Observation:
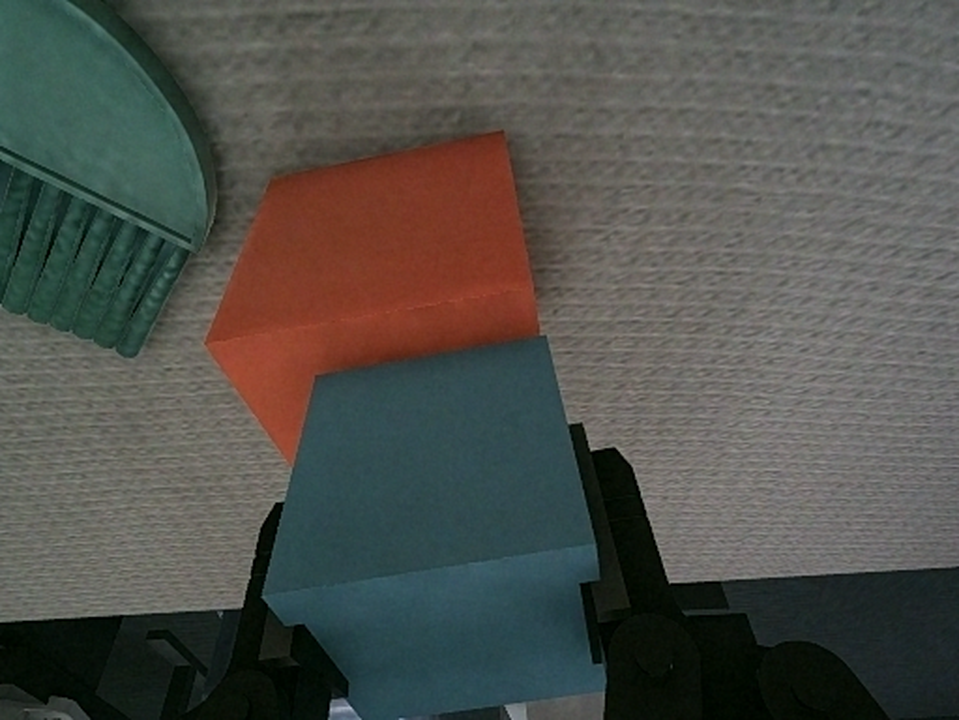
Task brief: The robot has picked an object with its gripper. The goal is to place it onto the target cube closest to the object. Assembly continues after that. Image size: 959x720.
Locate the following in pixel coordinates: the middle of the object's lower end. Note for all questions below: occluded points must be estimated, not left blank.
[454, 436]

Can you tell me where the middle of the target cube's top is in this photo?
[408, 421]

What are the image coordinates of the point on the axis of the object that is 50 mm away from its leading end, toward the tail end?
[459, 648]

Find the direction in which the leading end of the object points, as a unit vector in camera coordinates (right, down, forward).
[-0.05, -0.63, 0.78]

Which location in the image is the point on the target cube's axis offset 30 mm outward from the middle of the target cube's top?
[403, 533]

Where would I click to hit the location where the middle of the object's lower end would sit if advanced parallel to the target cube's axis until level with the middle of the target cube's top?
[453, 417]

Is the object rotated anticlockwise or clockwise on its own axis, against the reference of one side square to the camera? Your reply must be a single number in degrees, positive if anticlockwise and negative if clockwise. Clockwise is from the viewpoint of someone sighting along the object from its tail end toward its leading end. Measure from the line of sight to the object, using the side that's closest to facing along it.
11

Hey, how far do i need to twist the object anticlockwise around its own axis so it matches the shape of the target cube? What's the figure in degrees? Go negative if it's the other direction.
0

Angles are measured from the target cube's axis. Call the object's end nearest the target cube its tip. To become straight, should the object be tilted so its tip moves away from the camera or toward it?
It should be tilted so its tip moves toward the camera.

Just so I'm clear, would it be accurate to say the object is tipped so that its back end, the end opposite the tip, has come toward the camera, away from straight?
Yes

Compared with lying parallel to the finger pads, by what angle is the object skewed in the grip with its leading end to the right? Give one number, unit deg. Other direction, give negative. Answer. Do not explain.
0

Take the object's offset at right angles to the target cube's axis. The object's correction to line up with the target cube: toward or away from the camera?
Away

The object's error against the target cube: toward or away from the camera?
Toward

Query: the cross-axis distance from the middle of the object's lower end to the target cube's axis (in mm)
11.1 mm
